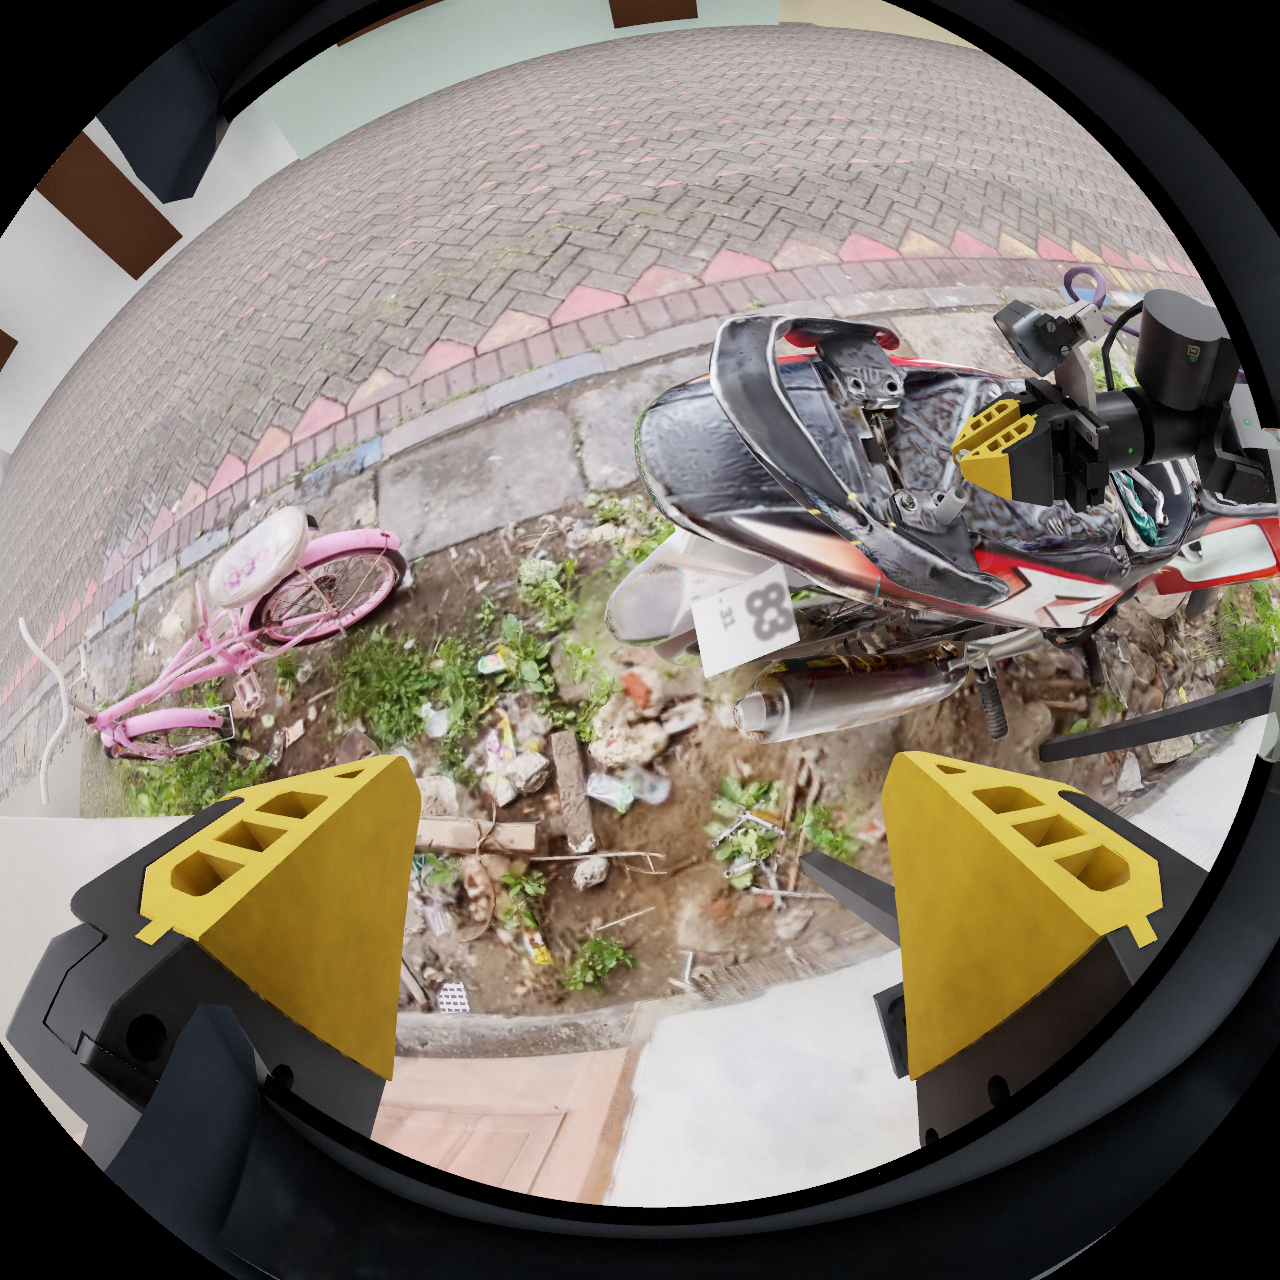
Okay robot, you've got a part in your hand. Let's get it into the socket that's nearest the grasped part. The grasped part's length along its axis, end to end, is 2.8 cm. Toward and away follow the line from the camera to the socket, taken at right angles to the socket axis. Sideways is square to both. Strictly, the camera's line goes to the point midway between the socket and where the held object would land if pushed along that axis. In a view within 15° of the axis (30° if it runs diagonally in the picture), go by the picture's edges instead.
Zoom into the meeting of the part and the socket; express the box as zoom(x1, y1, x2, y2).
zoom(920, 430, 1020, 530)
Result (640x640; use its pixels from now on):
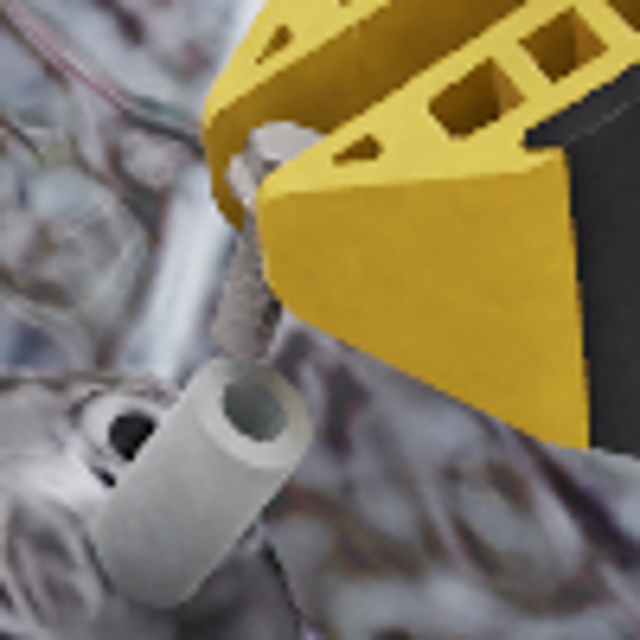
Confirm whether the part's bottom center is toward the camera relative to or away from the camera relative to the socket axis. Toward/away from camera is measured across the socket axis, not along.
Away
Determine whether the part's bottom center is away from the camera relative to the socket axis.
Yes
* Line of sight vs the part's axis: 60°
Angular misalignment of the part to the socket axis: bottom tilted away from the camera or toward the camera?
Toward
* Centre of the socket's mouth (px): (253, 410)
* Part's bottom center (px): (238, 348)
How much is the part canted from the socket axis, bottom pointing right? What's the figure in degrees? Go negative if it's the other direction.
16
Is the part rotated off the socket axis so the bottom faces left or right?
Right
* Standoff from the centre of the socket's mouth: 1.9 mm
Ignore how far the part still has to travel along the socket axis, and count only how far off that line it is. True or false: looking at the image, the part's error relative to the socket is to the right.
False
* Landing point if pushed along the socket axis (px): (232, 357)
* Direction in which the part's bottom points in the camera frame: [0.12, 0.61, 0.78]
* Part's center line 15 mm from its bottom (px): (272, 239)
